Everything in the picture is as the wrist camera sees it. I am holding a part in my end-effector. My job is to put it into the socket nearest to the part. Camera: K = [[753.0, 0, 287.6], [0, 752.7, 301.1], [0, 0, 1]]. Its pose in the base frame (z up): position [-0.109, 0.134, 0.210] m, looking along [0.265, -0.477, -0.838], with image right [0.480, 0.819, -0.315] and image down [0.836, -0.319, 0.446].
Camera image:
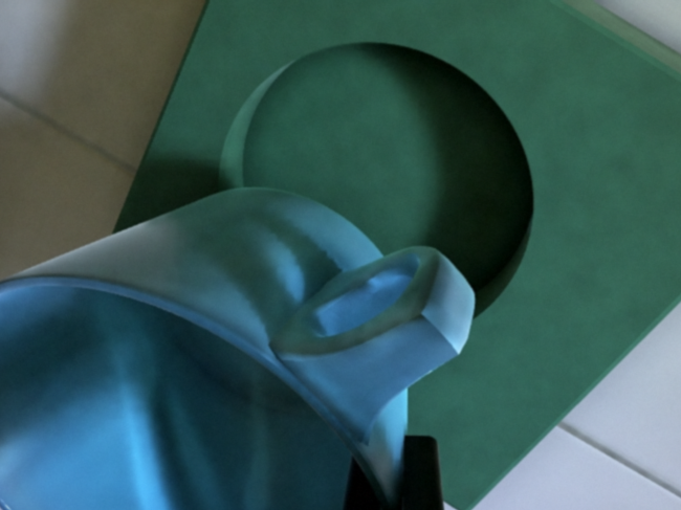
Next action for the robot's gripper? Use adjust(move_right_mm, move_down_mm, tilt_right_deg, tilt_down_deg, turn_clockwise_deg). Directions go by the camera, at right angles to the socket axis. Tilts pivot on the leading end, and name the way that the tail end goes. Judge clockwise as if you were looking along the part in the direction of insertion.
adjust(18.3, -23.8, 4, -8, 0)
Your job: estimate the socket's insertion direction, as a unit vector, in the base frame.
[0.00, 0.00, -1.00]
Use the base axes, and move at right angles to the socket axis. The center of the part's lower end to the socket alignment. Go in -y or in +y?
+y
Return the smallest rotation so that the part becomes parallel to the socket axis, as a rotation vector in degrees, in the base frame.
[-7, -5, 0]
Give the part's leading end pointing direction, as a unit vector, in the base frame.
[-0.09, 0.13, -0.99]
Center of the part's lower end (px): (281, 302)
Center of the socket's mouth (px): (365, 207)
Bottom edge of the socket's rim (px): (358, 344)
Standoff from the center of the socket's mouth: 10.5 mm
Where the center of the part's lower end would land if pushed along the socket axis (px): (293, 284)
